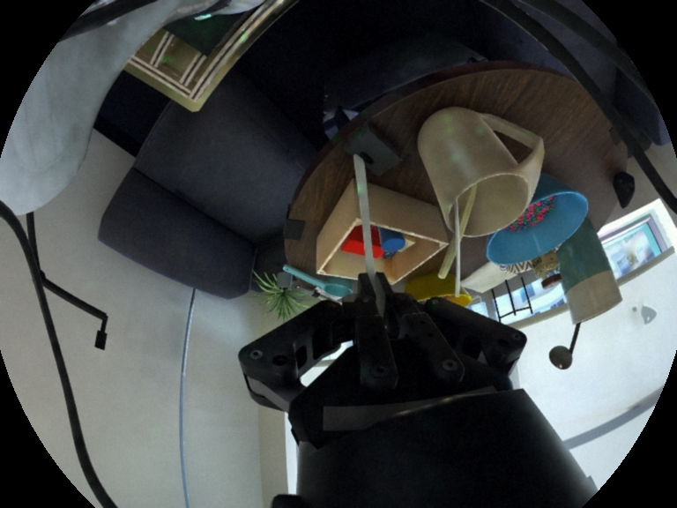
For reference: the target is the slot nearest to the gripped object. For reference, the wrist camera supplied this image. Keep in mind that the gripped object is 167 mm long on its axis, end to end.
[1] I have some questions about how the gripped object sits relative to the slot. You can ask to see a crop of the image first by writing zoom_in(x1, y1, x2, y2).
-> zoom_in(300, 120, 400, 220)
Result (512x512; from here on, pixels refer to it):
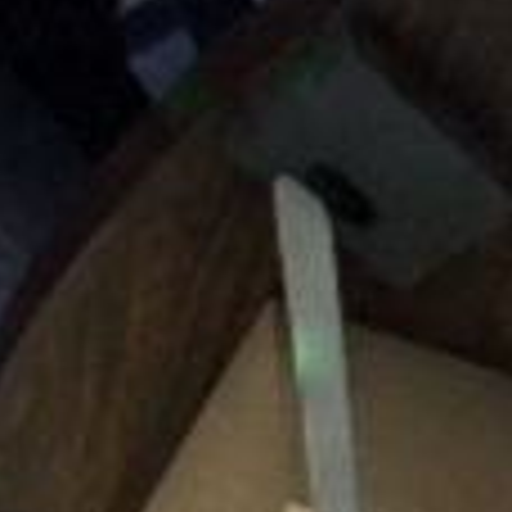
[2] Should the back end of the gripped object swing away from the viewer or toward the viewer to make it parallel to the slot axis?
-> Toward
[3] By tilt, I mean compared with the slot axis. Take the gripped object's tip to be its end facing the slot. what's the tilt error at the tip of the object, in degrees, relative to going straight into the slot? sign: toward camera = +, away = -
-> +4°
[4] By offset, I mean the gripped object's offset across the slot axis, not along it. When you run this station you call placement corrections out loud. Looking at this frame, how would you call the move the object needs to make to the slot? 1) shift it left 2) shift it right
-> 2
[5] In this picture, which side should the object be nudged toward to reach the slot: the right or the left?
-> It should be nudged toward the right.
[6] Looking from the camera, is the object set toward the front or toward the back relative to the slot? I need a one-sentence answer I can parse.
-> It is set toward the front.
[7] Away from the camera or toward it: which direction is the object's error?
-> Toward the camera.
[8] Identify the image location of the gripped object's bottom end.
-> [300, 192]
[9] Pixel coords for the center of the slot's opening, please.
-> [341, 197]
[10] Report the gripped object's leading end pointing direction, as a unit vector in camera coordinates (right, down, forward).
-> [-0.02, -0.89, 0.45]
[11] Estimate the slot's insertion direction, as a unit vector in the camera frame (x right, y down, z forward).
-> [-0.03, -0.86, 0.51]
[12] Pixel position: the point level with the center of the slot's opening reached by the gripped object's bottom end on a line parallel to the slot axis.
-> [299, 188]
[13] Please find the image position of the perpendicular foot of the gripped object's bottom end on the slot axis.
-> [342, 201]
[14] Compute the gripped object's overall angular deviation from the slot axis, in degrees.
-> 4
